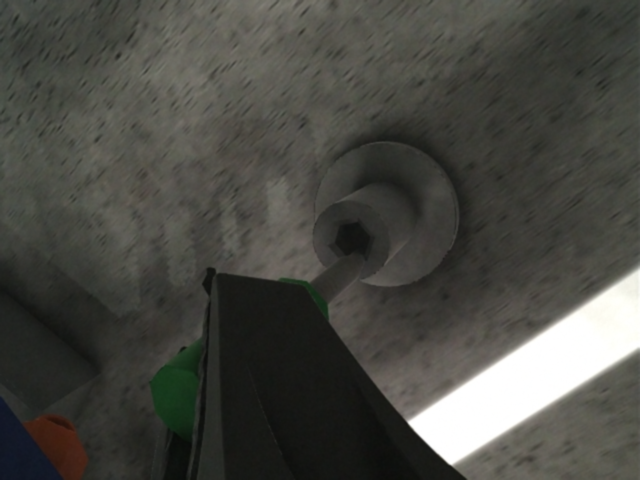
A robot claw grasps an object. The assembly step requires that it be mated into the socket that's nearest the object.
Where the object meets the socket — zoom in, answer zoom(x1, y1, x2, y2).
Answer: zoom(260, 180, 400, 320)
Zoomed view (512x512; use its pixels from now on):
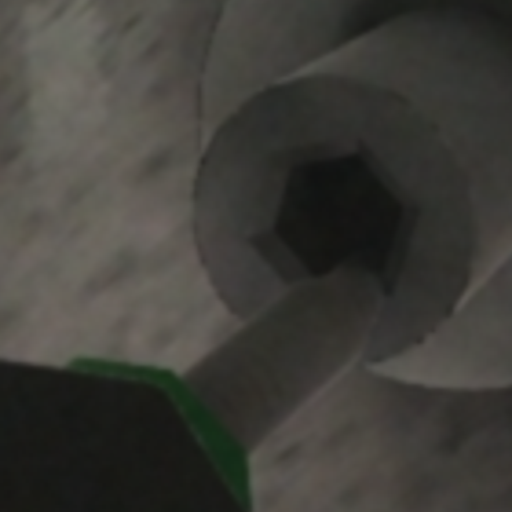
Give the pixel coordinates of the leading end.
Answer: (365, 287)
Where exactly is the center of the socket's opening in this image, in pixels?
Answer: (332, 223)
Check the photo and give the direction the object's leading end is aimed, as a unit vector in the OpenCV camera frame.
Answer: [0.48, -0.35, 0.80]
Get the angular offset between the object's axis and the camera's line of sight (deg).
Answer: 35
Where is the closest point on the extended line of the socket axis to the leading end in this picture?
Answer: (315, 235)
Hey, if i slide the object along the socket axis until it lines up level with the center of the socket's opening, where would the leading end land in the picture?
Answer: (381, 273)
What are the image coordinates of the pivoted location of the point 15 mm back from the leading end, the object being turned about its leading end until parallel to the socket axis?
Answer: (301, 343)
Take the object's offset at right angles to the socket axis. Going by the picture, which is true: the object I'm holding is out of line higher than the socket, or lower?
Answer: lower
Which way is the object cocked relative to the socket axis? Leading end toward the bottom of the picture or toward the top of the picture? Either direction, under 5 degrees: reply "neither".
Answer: Up
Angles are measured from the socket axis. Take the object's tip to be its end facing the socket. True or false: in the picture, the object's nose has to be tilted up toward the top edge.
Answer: False
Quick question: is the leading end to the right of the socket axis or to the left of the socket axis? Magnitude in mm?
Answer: 3.8 mm right
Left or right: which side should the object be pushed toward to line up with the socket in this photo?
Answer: left
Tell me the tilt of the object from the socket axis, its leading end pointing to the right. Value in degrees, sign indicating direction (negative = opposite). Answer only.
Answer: 9
